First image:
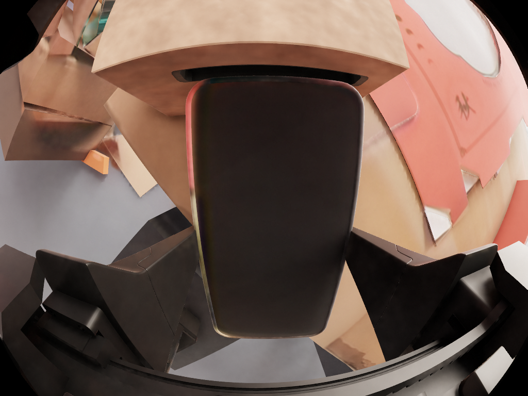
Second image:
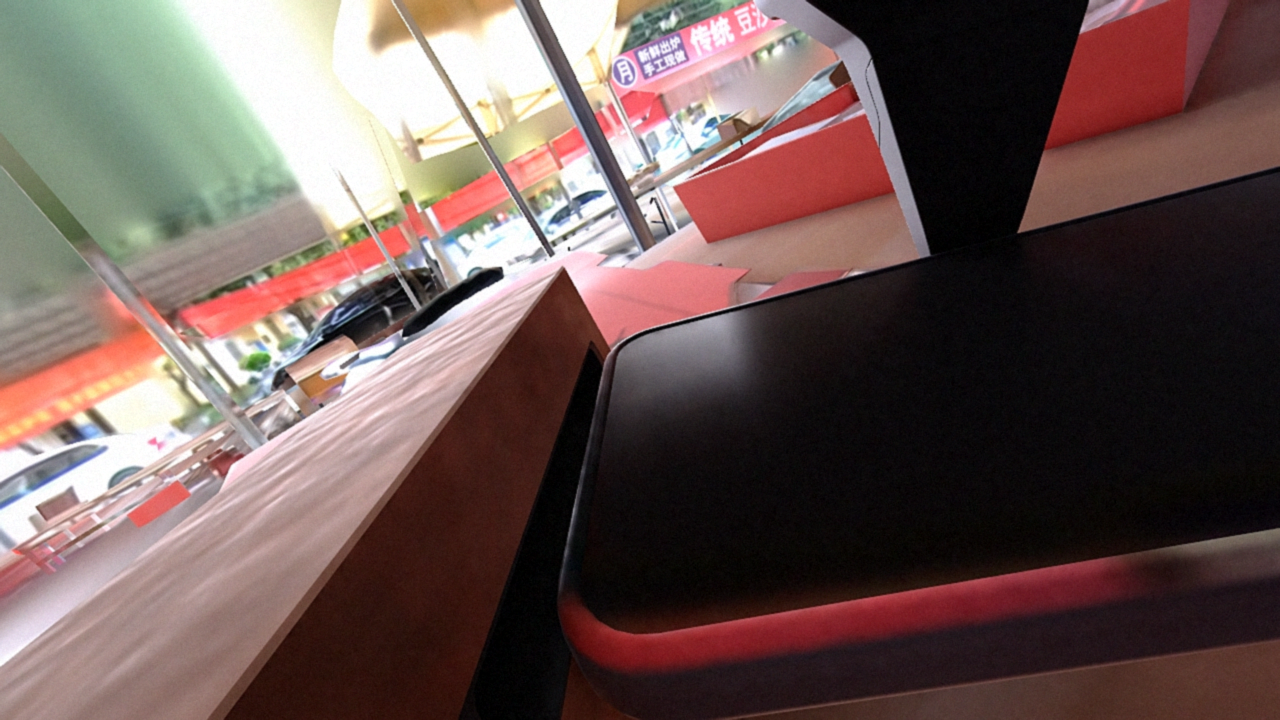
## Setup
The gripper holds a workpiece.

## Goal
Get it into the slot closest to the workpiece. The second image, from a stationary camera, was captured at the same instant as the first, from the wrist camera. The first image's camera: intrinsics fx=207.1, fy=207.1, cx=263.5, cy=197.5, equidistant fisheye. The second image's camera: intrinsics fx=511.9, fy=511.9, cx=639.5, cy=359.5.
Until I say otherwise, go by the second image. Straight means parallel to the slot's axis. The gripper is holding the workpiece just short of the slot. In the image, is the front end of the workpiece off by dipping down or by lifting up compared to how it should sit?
up
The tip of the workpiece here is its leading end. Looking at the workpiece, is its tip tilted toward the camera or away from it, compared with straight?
toward
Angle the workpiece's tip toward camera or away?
away
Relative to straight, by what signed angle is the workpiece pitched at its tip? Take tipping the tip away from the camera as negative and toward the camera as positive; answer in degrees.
+5°
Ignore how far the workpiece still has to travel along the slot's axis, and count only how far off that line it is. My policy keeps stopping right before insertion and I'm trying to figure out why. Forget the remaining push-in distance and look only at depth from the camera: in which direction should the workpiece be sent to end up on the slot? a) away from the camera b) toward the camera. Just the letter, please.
b
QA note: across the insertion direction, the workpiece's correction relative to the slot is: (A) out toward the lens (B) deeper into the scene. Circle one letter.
A
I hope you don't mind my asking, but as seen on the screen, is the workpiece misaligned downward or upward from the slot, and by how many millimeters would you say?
Upward, 0.8 mm
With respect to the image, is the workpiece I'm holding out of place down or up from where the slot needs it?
up
